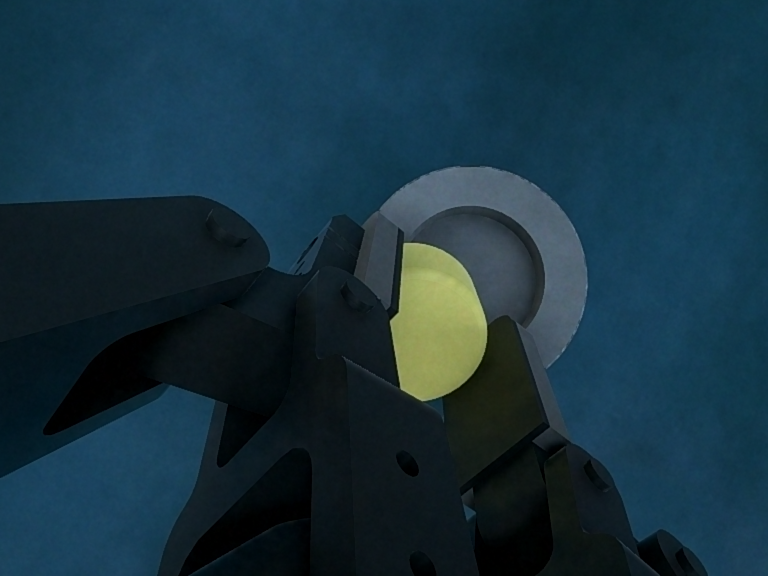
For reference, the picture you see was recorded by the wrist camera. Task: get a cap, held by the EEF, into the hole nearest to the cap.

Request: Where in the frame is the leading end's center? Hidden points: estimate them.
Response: (409, 306)
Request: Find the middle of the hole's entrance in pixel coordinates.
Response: (470, 278)
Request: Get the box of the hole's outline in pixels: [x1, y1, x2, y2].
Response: [396, 205, 545, 352]
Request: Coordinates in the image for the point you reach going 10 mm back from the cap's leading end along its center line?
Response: (411, 325)
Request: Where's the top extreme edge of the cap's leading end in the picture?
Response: (410, 242)
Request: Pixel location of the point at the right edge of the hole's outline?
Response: (545, 277)
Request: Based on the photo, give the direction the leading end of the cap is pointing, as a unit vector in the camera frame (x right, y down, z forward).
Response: [0.00, -0.37, 0.93]
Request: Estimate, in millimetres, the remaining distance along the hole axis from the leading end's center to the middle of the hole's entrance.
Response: Hard to tell from nearly end-on: roughly 0 to 14 mm. A look from the side would settle it.
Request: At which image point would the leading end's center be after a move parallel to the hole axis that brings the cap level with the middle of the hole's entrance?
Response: (409, 308)
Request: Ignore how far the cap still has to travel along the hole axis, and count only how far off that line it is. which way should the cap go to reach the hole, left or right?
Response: right
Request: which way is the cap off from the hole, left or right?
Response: left
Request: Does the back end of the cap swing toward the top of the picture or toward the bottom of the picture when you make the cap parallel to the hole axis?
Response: up
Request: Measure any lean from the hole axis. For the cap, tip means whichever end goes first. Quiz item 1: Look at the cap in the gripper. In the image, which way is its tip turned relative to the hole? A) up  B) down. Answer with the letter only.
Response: A
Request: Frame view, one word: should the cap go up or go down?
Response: up
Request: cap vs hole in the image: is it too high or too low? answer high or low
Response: low
